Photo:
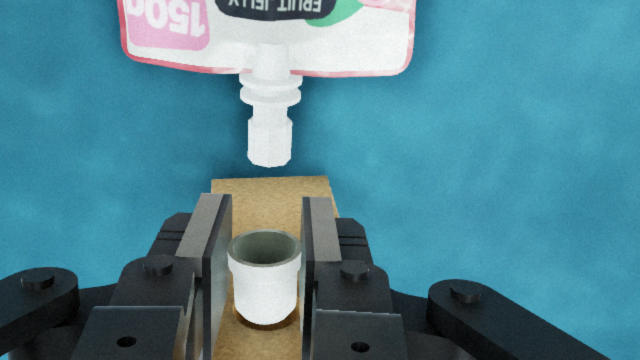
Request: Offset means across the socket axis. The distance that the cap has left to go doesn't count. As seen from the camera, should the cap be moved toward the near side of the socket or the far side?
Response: far

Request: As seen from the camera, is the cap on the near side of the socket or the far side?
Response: near

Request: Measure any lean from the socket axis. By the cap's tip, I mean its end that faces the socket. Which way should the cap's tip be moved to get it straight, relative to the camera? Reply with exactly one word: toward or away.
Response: away
